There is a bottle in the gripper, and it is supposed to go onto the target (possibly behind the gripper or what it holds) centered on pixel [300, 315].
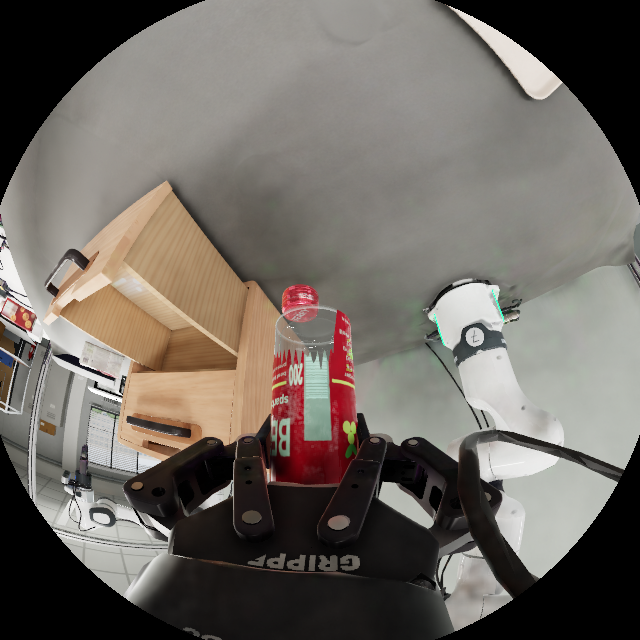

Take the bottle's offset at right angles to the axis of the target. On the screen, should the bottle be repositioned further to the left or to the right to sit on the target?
It should be repositioned further to the left.

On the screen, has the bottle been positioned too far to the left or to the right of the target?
It has been positioned too far to the right.

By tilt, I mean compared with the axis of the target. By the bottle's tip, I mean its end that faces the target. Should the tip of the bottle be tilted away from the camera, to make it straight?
No
